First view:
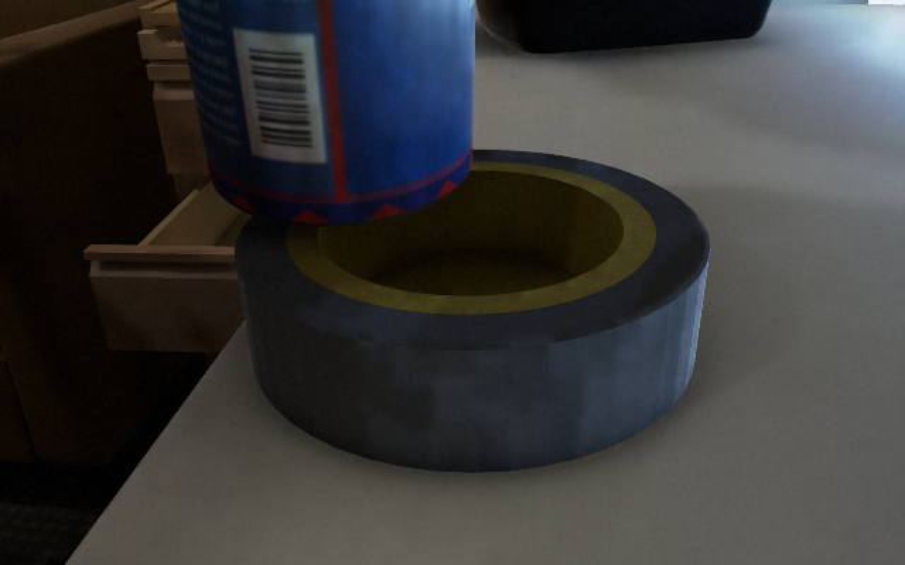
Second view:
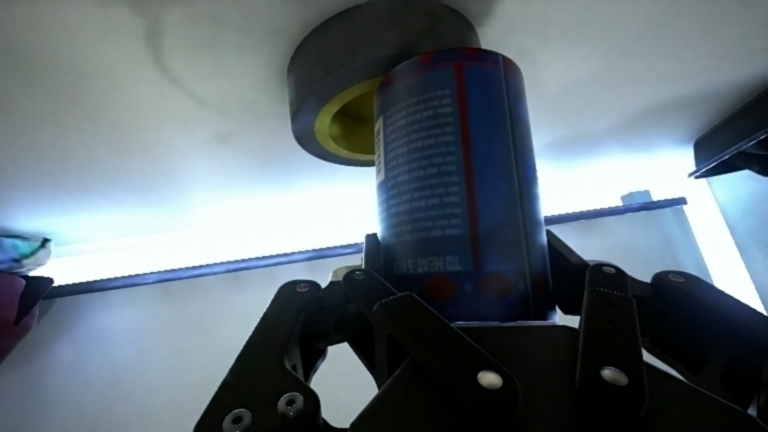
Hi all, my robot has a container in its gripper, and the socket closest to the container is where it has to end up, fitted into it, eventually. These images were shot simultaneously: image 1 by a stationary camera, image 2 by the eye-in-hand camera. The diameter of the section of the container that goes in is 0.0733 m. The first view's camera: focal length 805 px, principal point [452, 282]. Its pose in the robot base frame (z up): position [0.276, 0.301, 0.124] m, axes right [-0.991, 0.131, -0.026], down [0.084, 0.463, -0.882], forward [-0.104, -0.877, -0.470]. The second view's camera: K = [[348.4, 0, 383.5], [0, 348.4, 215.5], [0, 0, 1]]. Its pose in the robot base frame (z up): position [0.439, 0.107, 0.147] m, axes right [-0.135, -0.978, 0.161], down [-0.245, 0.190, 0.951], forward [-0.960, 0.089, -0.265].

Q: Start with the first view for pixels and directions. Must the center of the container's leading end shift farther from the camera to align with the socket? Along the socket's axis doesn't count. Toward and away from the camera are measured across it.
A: no
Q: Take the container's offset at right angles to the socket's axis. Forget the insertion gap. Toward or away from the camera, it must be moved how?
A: Toward the camera
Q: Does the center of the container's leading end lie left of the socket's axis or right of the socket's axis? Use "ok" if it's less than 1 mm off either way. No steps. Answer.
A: left
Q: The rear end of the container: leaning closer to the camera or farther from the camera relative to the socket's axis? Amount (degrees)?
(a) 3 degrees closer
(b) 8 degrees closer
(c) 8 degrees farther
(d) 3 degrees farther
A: b
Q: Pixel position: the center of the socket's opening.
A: [470, 222]
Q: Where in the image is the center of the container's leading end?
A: [343, 161]
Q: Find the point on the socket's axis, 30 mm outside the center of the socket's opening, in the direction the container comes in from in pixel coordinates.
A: [468, 109]
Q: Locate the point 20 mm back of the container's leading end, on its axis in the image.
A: [337, 94]
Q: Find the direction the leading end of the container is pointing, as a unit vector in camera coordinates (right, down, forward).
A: [0.00, 0.81, 0.58]
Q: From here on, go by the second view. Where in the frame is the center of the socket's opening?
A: [393, 125]
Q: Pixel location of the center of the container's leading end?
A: [446, 97]
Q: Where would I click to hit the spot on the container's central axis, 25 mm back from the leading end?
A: [449, 142]
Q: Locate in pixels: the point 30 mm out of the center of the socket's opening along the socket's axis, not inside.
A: [401, 170]
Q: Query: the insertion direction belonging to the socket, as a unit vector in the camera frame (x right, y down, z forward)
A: [-0.16, -0.95, 0.27]
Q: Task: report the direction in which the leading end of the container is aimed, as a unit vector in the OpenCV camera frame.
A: [-0.03, -0.97, 0.24]
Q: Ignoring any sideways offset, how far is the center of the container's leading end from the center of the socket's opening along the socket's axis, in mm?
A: 8.8 mm
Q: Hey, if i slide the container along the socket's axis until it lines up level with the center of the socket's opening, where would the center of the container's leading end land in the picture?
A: [442, 82]
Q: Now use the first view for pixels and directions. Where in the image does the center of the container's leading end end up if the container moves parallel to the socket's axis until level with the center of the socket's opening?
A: [345, 190]
